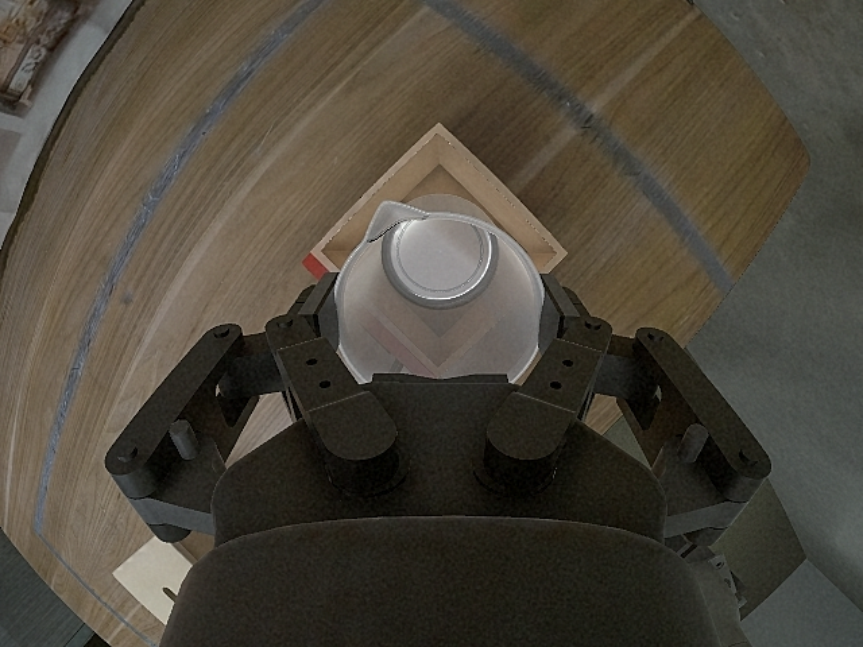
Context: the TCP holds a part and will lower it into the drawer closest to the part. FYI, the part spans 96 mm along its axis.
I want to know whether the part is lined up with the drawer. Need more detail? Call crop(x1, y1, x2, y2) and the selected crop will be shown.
crop(250, 30, 690, 470)
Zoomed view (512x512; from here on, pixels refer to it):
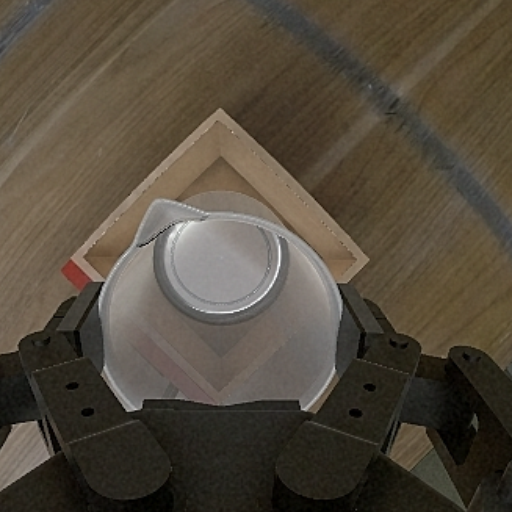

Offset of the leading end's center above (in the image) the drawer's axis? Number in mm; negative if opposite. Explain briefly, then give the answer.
Leading end at [221, 257], drawer at [219, 255]
Gap along the axis ≈ 11.1 mm
Pushed straight in, it lands at [221, 257]
Its miss has a component of 2.2 px toward the bottom of the picture
Scale that way ≈ 1.95 px/mm
Offset = 2.2 / 1.95 = 1.1 mm
Answer: -1.1

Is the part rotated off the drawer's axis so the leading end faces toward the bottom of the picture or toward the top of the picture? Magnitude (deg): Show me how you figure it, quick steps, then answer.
Leading end at [221, 257]
50 mm back along its center line: [220, 290]
If it were straight, that would be at [219, 257]
The difference has a component of 33.2 px toward the bottom of the picture
At about 2.6 px/mm, that's 33.2 / 2.6 = 12.8 mm
Its rear end leans asin(12.8 / 50) = 15° that way, so its leading end points toward the top of the picture
Answer: 15 degrees up

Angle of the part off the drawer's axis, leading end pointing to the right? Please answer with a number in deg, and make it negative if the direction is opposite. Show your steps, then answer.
Leading end at [221, 257]
50 mm back along its center line: [220, 290]
If it were straight, that would be at [219, 257]
The difference has a component of 0.9 px to the right
At about 2.61 px/mm, that's 0.9 / 2.61 = 0.3 mm
Its rear end leans asin(0.3 / 50) = 0° that way
Answer: 0

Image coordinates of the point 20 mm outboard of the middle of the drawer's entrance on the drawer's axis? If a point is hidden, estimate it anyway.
[218, 255]

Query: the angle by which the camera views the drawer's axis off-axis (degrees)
1
